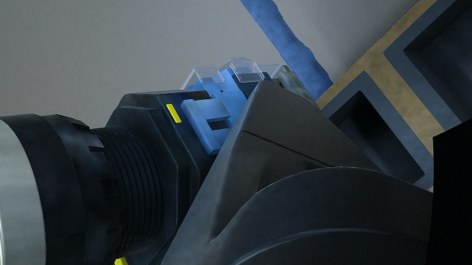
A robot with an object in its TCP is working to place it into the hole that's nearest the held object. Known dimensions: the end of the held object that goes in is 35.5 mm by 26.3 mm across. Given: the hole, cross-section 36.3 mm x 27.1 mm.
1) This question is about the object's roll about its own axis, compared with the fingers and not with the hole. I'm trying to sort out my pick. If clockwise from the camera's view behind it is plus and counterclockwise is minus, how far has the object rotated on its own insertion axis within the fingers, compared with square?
5.7°
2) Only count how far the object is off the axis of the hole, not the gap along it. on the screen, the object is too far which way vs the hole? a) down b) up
b
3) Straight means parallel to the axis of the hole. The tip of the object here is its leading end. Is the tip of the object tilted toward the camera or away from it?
toward
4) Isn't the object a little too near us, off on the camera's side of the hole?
Yes
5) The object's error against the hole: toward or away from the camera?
Toward
